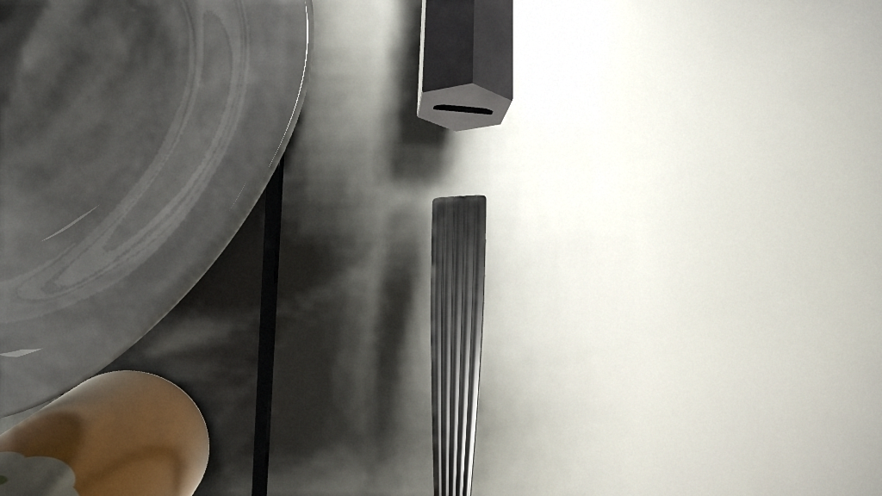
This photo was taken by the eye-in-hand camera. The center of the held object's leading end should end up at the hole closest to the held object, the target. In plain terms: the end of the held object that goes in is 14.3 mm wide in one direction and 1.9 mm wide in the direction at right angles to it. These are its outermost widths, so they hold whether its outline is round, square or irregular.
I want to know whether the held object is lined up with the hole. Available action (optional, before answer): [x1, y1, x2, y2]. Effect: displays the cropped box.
[340, 0, 750, 410]
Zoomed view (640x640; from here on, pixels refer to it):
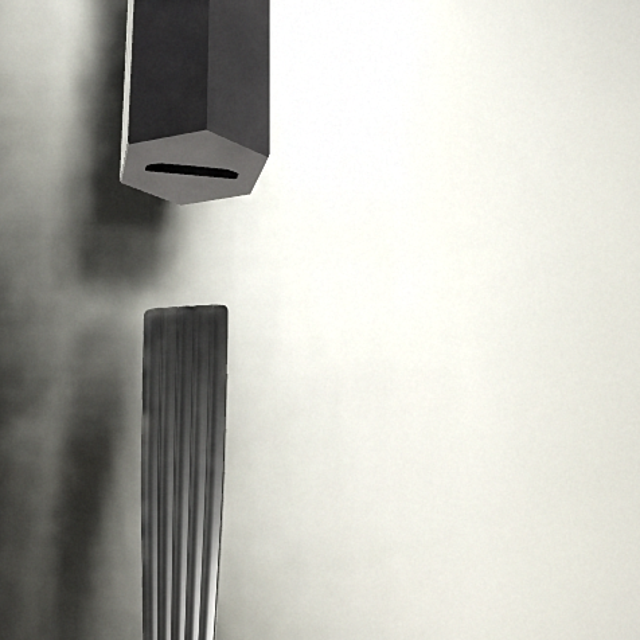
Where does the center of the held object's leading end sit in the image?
(185, 306)
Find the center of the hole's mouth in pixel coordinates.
(192, 170)
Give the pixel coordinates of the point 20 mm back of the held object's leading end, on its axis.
(183, 421)
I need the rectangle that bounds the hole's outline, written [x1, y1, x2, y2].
[145, 163, 238, 178]
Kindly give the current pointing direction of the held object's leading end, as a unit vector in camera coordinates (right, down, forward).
[0.03, -0.95, 0.31]
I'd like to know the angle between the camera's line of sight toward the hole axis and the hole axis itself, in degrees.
62
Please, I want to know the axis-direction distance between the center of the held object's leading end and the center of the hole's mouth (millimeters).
21.7
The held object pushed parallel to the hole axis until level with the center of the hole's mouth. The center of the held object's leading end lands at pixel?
(188, 188)
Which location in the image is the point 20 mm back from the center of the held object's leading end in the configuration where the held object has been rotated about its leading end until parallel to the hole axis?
(183, 422)
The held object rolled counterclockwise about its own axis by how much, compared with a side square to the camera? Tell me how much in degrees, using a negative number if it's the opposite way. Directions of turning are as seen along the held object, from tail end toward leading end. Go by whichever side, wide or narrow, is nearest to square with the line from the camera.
11
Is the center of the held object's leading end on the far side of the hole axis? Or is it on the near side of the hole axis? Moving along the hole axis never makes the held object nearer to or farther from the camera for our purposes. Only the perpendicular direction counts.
far side
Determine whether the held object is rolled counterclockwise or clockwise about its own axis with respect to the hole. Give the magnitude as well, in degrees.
19 degrees counterclockwise
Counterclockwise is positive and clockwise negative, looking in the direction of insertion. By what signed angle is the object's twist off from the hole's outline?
+19°
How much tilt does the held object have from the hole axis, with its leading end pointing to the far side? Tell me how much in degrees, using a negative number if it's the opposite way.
2
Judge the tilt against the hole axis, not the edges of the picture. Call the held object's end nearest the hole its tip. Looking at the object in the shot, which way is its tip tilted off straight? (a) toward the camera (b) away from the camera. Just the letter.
b
